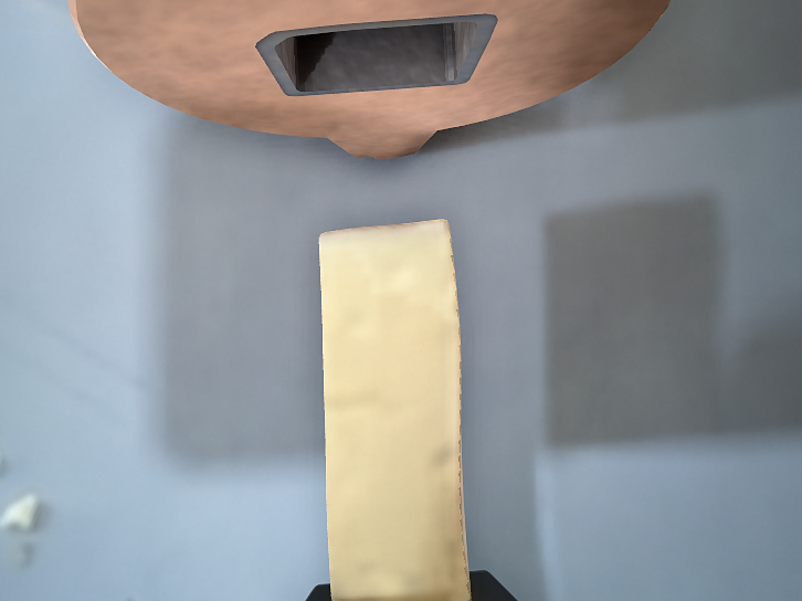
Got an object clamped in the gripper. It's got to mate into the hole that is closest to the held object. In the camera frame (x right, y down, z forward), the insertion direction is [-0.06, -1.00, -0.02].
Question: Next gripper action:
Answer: Roll the object 8° clockwise, as seen from its back end. Move the object 10.1 mm nearer to the camera. Then guide it straight in.

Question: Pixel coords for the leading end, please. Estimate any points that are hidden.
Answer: (387, 224)

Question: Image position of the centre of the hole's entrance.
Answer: (376, 61)

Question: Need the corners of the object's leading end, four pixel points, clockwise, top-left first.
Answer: (314, 225), (448, 212), (451, 223), (338, 234)

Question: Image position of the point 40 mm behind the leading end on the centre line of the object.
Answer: (410, 536)

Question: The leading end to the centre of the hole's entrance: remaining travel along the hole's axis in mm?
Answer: 16.2 mm

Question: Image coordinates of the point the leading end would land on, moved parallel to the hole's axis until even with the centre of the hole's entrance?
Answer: (379, 96)
